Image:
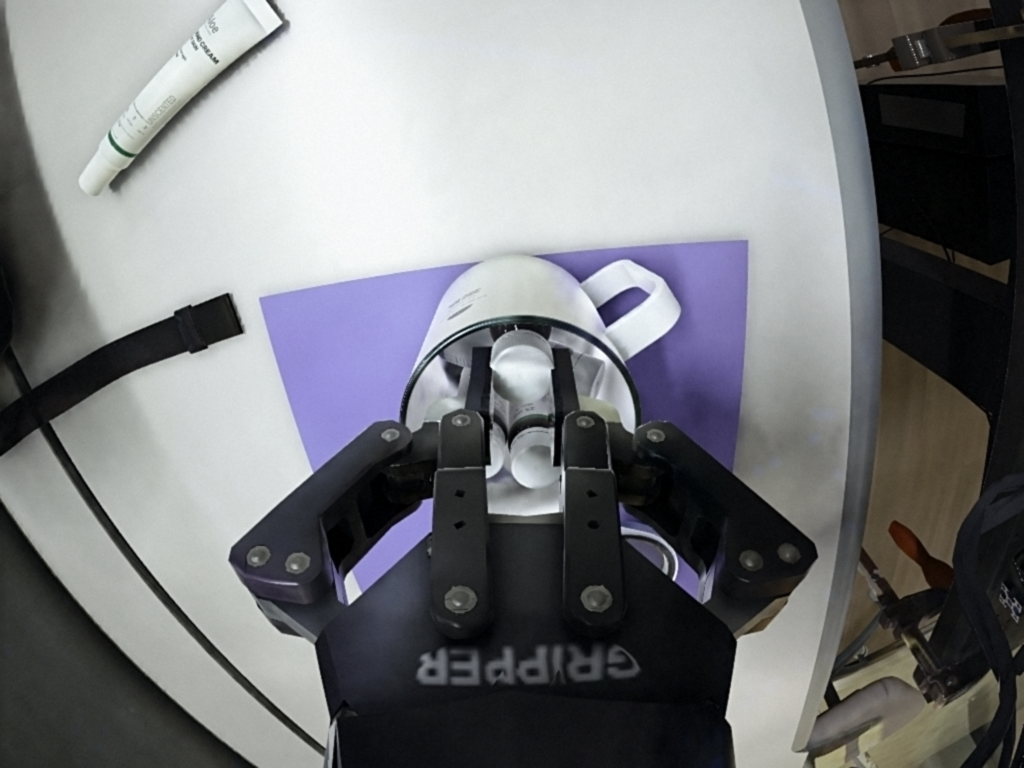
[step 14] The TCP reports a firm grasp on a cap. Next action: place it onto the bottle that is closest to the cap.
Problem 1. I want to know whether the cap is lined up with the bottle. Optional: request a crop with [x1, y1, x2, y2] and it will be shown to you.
[460, 290, 580, 410]
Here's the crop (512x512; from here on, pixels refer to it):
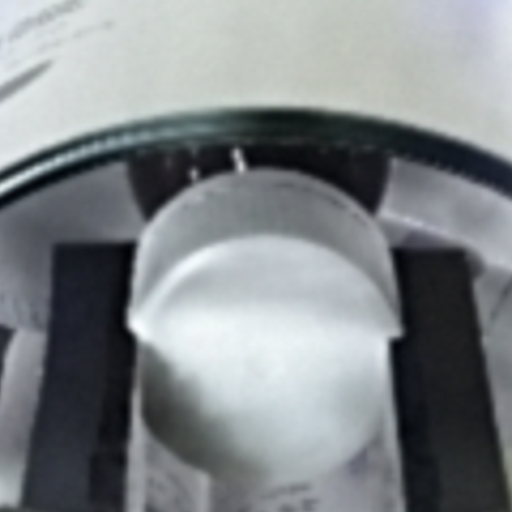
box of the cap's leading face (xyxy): [127, 167, 396, 414]
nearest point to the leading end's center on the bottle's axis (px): (266, 240)
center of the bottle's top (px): (262, 193)
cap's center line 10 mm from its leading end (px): (264, 346)
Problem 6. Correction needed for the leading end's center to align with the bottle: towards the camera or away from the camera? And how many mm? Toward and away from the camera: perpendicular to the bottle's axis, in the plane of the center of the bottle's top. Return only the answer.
4.5 mm towards
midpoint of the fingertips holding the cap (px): (260, 347)
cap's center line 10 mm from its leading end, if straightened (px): (265, 345)
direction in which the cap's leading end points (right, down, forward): [0.00, -0.44, 0.90]
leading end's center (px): (262, 293)
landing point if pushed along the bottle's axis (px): (258, 244)
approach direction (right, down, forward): [-0.01, -0.43, 0.90]
